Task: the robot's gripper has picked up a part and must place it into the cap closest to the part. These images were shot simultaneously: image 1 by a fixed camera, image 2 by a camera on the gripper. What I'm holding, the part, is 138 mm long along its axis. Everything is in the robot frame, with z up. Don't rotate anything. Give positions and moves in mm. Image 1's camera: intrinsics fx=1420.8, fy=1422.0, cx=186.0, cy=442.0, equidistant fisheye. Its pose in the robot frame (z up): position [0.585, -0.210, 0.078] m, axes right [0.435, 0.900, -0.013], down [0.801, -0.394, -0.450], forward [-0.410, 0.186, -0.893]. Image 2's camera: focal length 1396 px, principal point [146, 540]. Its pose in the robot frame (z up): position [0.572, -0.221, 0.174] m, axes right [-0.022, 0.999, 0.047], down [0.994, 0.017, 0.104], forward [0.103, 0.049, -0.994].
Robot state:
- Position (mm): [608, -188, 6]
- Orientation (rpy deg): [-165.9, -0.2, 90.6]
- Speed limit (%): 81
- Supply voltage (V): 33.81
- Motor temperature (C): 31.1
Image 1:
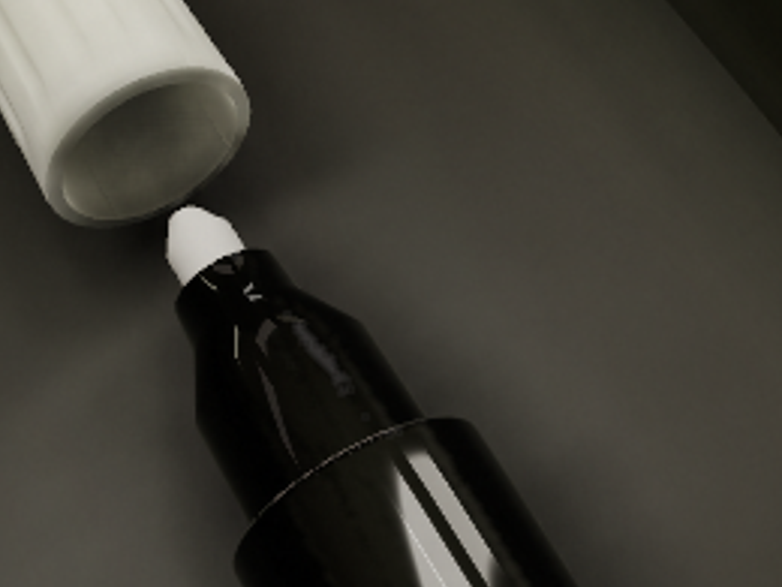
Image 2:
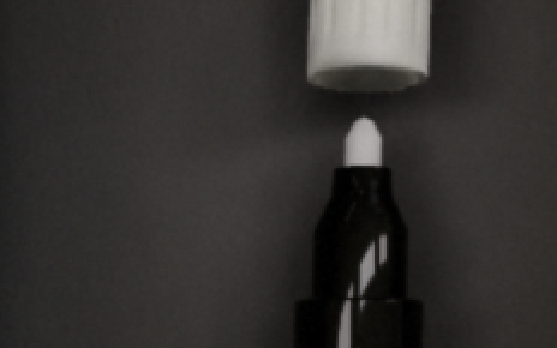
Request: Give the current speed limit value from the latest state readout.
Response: 81%
